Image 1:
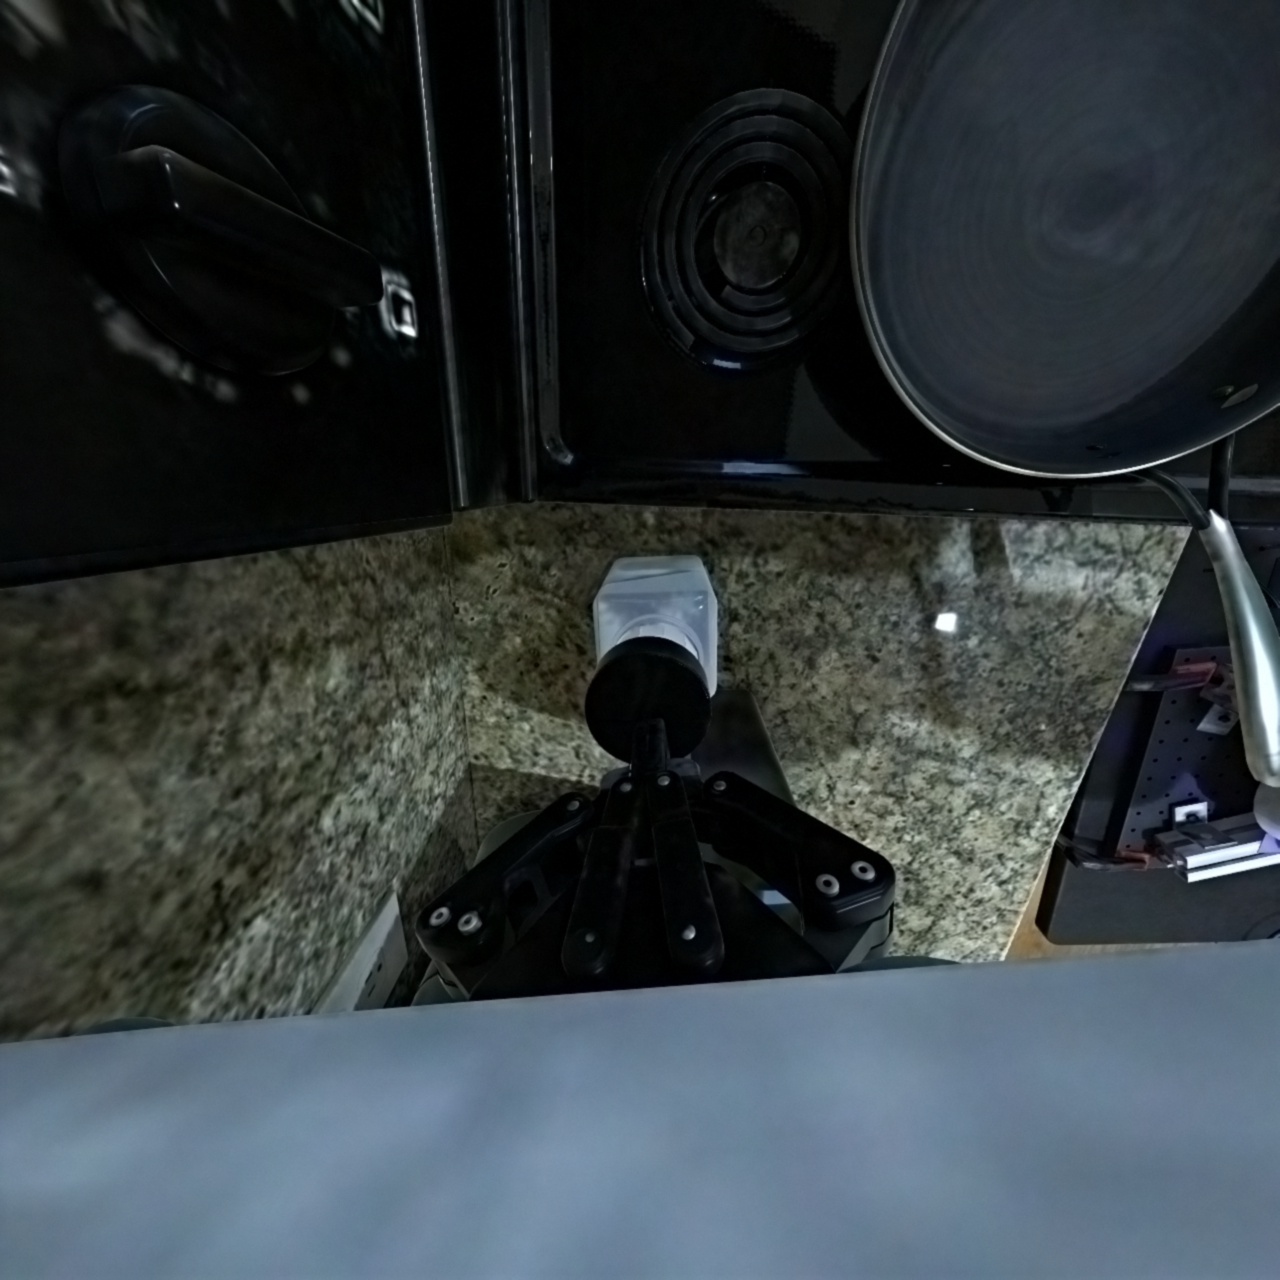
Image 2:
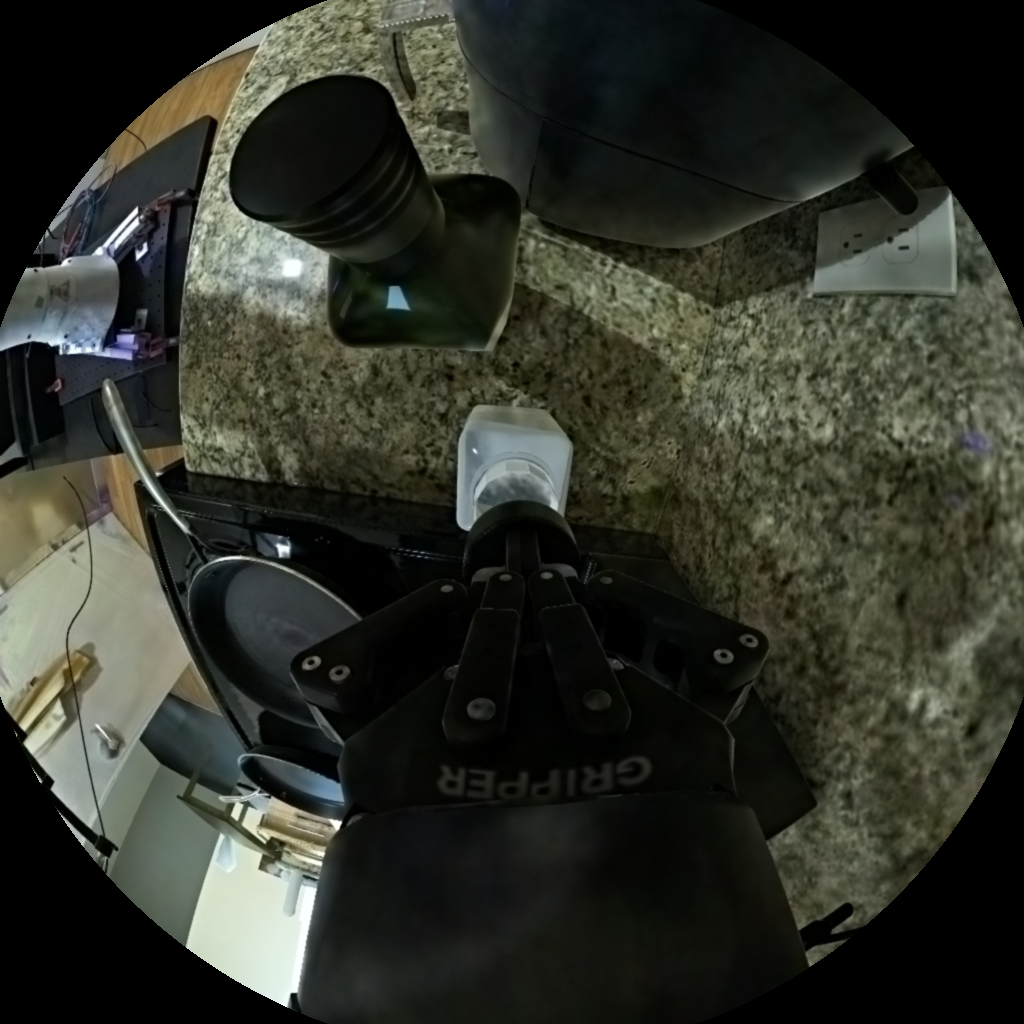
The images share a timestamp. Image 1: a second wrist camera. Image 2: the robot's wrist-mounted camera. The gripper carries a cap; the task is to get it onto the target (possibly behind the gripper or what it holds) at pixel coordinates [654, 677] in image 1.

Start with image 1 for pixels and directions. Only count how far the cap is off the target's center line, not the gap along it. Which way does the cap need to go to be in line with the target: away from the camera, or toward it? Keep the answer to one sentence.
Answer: It needs to go away from the camera.

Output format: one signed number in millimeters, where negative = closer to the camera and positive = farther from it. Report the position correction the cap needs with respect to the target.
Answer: 7.2

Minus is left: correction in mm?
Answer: 2.1 mm
